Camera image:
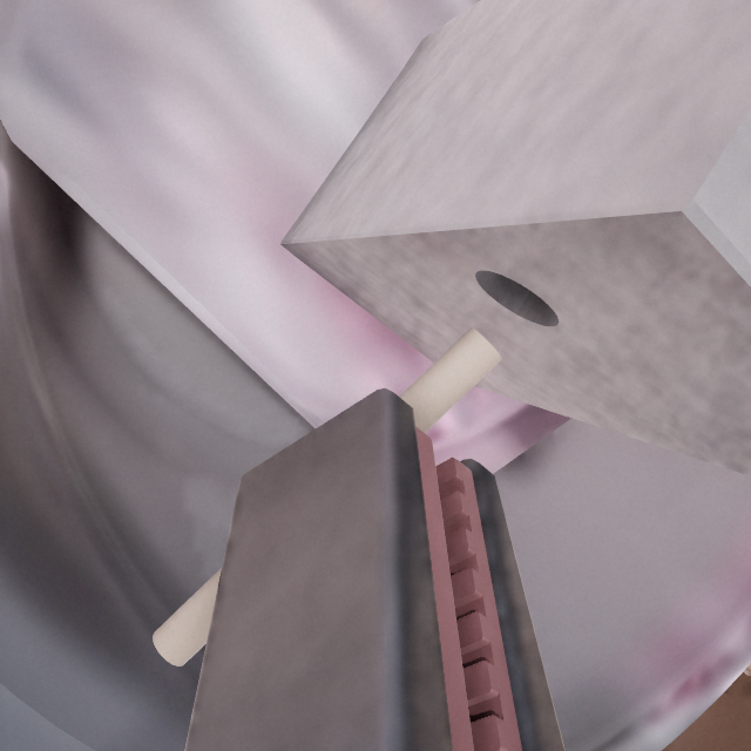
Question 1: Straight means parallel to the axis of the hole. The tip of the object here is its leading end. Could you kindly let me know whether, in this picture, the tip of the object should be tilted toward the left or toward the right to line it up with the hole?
The tip should be tilted toward the left.
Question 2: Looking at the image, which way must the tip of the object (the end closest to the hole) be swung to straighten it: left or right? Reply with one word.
left
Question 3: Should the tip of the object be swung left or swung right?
It should be swung left.
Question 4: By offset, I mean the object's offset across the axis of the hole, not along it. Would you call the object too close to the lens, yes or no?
No
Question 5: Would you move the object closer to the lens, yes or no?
Yes
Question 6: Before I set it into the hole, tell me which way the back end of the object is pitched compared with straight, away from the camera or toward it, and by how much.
Away from the camera by 5°
